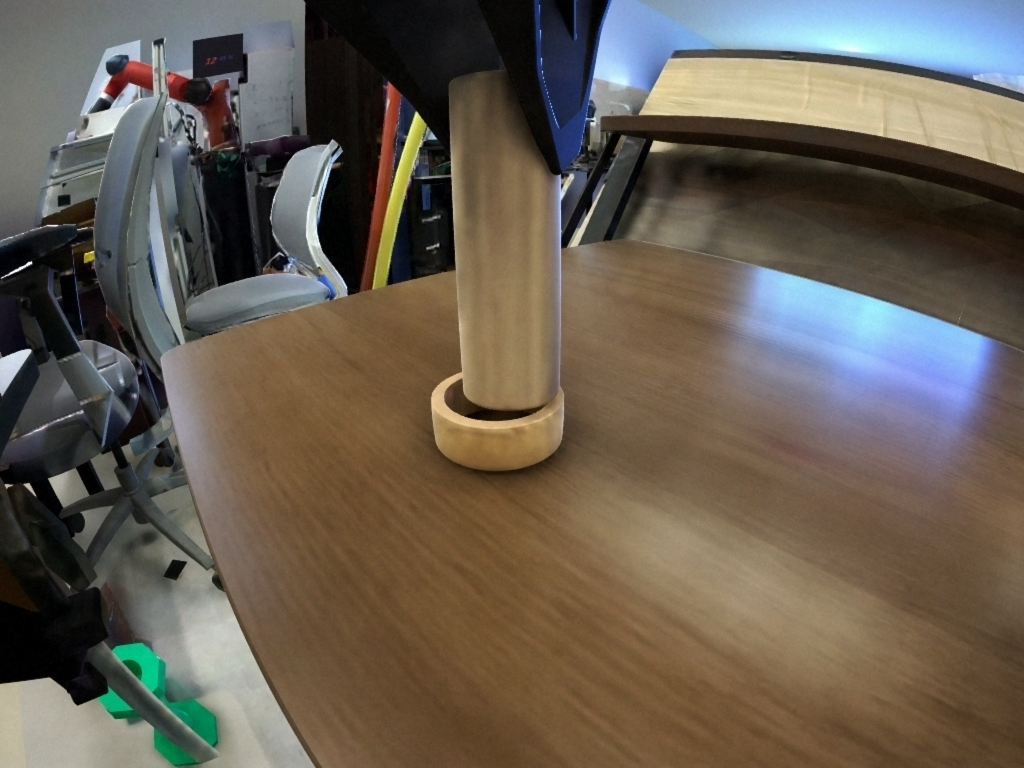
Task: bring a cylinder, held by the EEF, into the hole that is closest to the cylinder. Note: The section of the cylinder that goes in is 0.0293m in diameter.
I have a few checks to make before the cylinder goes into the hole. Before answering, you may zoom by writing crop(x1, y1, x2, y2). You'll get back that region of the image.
crop(320, 10, 870, 560)
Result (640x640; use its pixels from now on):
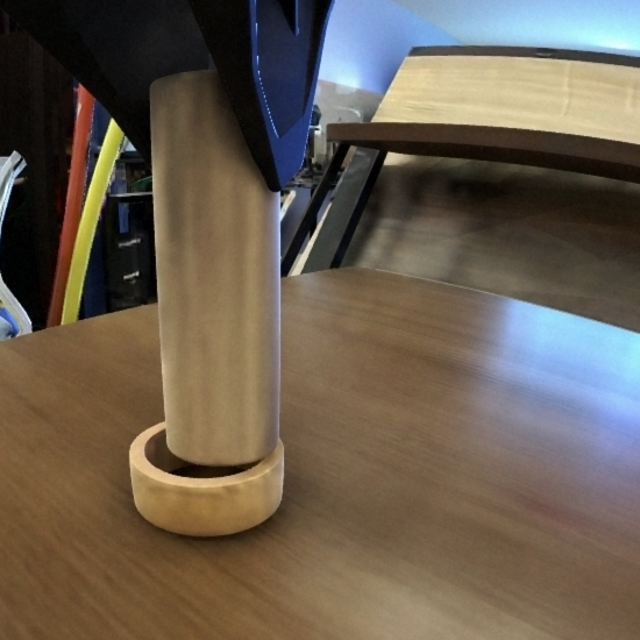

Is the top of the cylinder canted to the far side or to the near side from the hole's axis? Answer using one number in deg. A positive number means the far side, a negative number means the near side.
+3

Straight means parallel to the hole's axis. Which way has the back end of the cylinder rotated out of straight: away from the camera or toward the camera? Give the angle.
Away from the camera, 3°

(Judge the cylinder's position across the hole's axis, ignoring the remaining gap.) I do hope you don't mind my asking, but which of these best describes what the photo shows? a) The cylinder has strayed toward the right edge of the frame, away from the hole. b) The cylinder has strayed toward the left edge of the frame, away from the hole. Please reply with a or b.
a

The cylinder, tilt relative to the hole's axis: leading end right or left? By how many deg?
Right, 1 degree

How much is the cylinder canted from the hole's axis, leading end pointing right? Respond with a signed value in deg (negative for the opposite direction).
+1
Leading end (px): [222, 441]
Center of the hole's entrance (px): [206, 445]
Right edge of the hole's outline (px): [268, 444]
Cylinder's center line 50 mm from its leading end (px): [217, 247]
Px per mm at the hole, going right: 3.8
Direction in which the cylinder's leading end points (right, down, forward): [0.03, 0.91, 0.41]
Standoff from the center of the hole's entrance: 1.1 mm
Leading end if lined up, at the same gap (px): [206, 442]
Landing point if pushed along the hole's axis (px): [222, 445]
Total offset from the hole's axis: 4.4 mm
